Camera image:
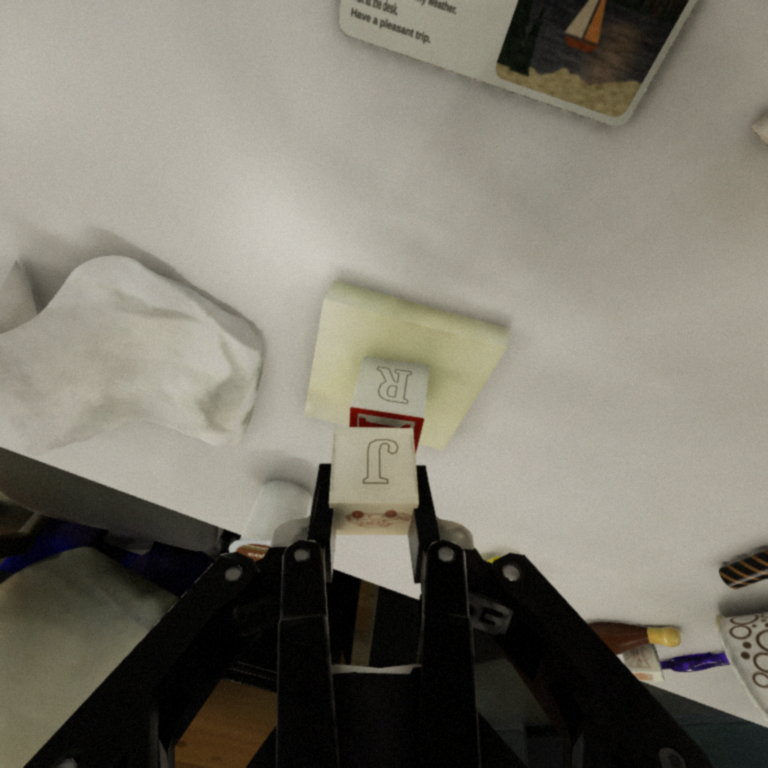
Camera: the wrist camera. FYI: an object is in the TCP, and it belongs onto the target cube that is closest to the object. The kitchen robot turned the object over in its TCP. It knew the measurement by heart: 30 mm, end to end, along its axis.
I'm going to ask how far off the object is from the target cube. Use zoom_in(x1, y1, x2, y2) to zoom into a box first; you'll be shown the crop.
zoom_in(330, 390, 490, 550)
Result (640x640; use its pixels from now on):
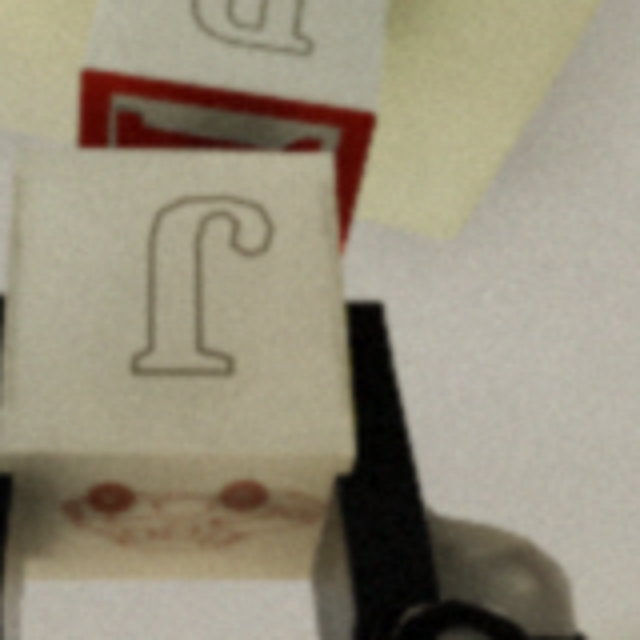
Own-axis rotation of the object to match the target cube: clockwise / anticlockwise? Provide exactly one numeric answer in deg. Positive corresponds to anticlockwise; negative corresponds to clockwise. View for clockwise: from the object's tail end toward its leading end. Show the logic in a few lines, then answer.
Across its leading end, its midline runs from (21, 225) to (318, 228)
Matched to the target cube, that would run from (21, 223) to (318, 231)
So it's rolled about 2° anticlockwise
Answer: -2
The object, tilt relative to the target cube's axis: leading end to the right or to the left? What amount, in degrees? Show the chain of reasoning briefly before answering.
Leading end at (170, 227)
30 mm back along its center line: (171, 516)
If it were straight, that would be at (119, 500)
The difference has a component of 54.3 px to the right
At about 11.26 px/mm, that's 54.3 / 11.26 = 4.8 mm
Its tail end leans asin(4.8 / 30) = 9° that way, so its leading end points to the left
Answer: 9 degrees left
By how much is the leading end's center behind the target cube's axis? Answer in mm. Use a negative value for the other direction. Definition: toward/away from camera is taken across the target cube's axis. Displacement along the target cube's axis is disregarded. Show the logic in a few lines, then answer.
Leading end at (170, 227), target cube at (215, 182)
Gap along the axis ≈ 6.2 mm
Pushed straight on, it lands at (179, 178)
Its miss has a component of 3.2 px away from the viewer
Scale that way ≈ 5.98 px/mm
Offset = 3.2 / 5.98 = 0.5 mm
Answer: +0.5
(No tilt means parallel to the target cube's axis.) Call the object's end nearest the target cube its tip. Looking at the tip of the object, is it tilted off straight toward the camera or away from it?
Toward
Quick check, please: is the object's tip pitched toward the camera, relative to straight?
Yes
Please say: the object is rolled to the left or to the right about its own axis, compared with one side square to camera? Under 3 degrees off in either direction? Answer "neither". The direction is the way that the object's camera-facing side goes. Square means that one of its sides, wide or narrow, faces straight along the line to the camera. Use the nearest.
neither
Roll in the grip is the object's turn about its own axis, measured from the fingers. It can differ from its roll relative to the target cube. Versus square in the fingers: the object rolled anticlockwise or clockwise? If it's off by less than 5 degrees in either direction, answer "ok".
ok
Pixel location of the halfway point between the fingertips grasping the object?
(169, 366)
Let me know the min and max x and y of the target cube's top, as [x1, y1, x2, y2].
[71, 64, 379, 286]
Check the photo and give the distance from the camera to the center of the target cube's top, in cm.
17.6 cm
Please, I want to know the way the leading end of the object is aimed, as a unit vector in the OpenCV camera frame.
[-0.02, -0.76, 0.64]
